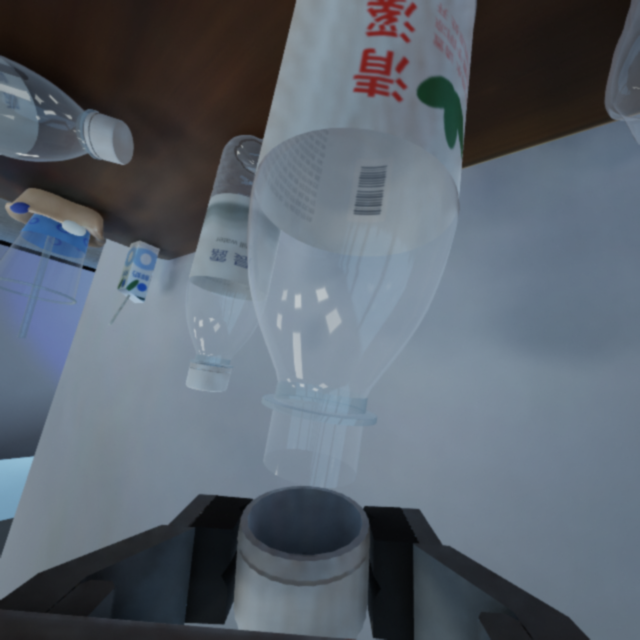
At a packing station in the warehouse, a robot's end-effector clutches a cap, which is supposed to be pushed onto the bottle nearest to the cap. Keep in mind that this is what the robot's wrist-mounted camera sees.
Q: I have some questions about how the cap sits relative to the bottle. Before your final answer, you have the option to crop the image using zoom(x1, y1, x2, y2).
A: zoom(150, 340, 450, 640)
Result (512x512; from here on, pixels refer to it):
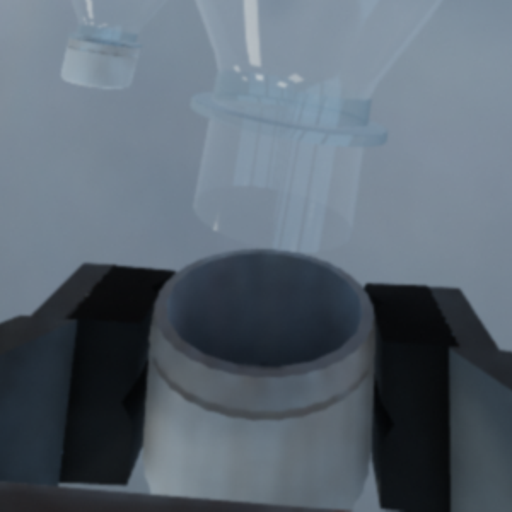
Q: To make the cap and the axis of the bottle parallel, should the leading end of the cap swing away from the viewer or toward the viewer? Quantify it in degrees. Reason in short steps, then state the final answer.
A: Leading end at (265, 298)
10 mm back along its center line: (261, 377)
If it were straight, that would be at (252, 376)
The difference has a component of 1.0 px away from the viewer
At about 5.15 px/mm, that's 1.0 / 5.15 = 0.2 mm
Its rear end leans asin(0.2 / 10) = 1° that way, so its leading end points toward the viewer
Answer: away, 1°
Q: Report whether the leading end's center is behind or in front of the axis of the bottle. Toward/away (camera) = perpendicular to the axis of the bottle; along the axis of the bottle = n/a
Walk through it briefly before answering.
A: Leading end at (265, 298), bottle at (287, 122)
Gap along the axis ≈ 23.0 mm
Pushed straight on, it lands at (291, 132)
Its miss has a component of 8.4 px toward the viewer
Scale that way ≈ 1.08 px/mm
Offset = 8.4 / 1.08 = 7.8 mm
Answer: in front
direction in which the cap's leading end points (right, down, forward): [0.05, -0.99, 0.16]
